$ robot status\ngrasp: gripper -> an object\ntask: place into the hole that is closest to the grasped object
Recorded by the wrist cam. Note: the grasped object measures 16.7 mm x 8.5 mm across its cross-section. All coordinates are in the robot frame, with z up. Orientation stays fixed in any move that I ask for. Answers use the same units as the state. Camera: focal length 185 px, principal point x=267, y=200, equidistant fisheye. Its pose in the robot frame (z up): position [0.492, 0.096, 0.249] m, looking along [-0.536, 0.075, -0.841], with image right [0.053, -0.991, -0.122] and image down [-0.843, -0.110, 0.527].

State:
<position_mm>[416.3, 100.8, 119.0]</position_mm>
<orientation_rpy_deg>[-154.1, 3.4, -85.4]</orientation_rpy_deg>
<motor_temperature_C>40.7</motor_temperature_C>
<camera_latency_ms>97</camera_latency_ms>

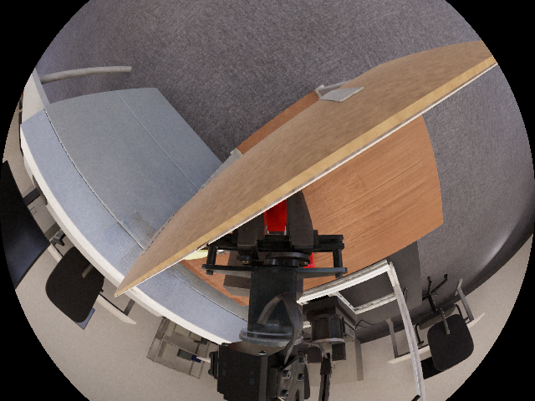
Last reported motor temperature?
40.7 C

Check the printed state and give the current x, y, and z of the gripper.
[416.3, 100.8, 119.0]

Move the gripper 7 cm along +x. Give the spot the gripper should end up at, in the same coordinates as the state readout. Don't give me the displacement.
[486.3, 100.8, 119.0]
